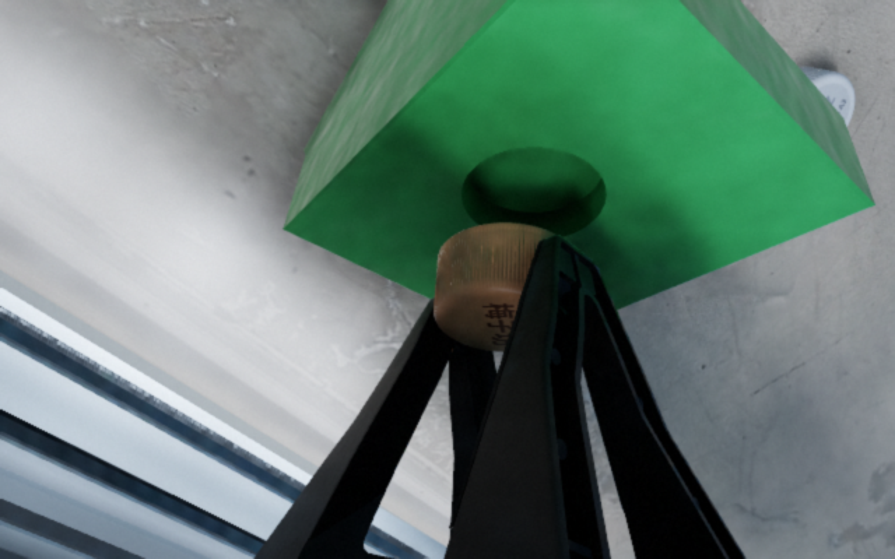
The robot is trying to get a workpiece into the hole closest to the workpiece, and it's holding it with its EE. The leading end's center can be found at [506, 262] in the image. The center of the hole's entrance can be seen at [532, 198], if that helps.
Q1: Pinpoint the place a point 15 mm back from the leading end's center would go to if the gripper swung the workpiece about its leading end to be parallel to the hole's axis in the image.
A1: [503, 323]
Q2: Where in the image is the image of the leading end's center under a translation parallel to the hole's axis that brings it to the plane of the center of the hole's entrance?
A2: [509, 208]
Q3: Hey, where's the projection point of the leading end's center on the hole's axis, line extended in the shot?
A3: [530, 254]
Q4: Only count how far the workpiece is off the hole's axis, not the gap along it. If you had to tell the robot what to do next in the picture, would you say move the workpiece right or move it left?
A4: I'd say move it right.
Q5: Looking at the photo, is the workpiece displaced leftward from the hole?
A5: Yes
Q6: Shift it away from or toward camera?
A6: Toward
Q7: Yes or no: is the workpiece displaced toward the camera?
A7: No
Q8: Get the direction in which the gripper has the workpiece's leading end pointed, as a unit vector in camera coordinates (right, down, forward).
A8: [0.08, -0.86, 0.51]
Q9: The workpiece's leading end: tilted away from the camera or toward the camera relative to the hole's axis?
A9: Toward
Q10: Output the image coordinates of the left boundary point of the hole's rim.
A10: [461, 197]
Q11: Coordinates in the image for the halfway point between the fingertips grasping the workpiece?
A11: [504, 283]
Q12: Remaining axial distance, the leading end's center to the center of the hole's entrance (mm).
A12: 15 mm
